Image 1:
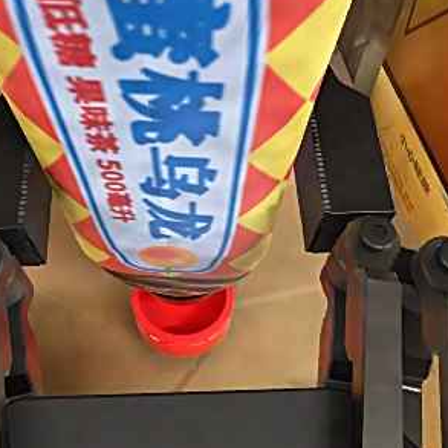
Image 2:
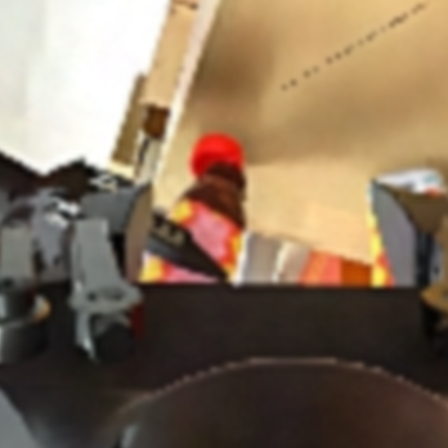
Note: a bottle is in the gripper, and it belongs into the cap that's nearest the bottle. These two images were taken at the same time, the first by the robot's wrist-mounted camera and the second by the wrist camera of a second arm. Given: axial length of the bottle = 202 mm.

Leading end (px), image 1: (182, 262)
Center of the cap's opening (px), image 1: (182, 293)
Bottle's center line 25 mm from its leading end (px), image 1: (180, 238)
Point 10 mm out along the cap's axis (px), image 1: (182, 280)
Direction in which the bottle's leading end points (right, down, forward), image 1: [0.03, 0.47, 0.88]
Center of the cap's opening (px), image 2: (215, 167)
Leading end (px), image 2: (224, 179)
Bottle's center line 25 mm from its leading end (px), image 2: (215, 201)
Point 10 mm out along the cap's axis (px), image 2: (213, 176)
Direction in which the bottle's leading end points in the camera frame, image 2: [0.27, -0.45, 0.85]
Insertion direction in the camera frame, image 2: [0.11, -0.53, 0.84]
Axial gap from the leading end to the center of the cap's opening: 8 mm
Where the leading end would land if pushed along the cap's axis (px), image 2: (226, 171)
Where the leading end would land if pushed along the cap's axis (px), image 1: (182, 273)
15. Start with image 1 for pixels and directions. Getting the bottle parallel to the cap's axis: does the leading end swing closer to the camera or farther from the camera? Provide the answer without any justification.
Closer
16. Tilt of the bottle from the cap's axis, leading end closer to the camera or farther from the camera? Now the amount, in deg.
10 degrees farther
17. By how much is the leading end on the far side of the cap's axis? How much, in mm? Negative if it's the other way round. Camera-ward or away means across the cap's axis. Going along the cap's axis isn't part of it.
+9
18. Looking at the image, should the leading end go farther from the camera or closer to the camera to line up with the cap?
Closer
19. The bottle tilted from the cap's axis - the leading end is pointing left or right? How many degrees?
1 degree right
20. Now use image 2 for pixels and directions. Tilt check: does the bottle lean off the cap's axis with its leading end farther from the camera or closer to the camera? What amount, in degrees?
3 degrees farther
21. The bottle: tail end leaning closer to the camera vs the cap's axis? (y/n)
Yes
